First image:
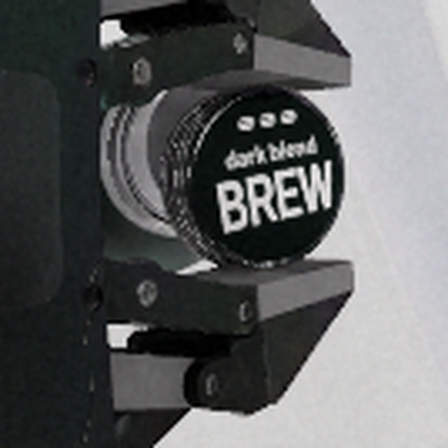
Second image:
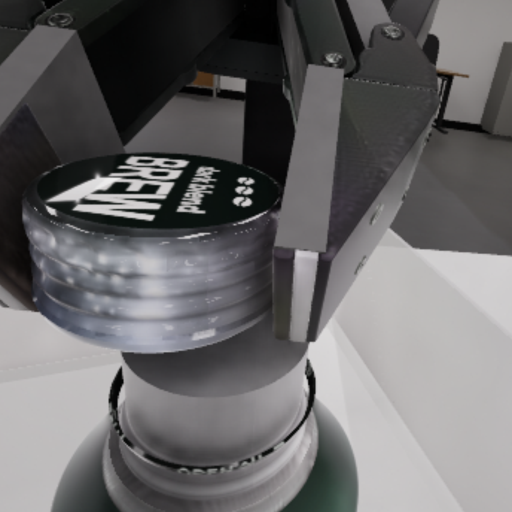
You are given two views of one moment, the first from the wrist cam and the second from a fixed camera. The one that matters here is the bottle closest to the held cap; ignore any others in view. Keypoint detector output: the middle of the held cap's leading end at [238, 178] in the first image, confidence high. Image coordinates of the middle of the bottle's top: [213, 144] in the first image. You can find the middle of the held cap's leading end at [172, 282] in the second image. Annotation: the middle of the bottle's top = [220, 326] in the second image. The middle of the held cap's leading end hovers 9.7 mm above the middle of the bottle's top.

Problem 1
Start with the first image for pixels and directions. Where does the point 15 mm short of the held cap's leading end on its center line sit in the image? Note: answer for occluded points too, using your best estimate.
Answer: [265, 176]
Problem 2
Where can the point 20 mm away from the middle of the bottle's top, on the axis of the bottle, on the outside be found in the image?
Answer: [248, 138]
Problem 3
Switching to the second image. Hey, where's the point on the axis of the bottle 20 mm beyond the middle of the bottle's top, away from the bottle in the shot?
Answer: [224, 229]
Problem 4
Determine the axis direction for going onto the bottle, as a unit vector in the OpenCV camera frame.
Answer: [-0.15, 0.89, 0.43]
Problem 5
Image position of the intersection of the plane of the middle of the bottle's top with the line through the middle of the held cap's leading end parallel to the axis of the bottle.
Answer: [173, 327]
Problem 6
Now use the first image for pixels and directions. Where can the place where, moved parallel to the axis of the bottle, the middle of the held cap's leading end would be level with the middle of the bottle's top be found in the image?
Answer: [221, 179]
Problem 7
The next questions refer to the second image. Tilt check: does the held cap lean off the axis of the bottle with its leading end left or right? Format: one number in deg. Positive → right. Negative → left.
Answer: 0.0
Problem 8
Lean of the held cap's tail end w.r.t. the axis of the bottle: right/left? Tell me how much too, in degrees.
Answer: 0.0°
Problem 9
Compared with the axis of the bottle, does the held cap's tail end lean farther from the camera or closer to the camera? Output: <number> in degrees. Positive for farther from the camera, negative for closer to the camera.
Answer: 1.1
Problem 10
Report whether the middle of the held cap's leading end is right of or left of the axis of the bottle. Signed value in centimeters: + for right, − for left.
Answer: -0.82
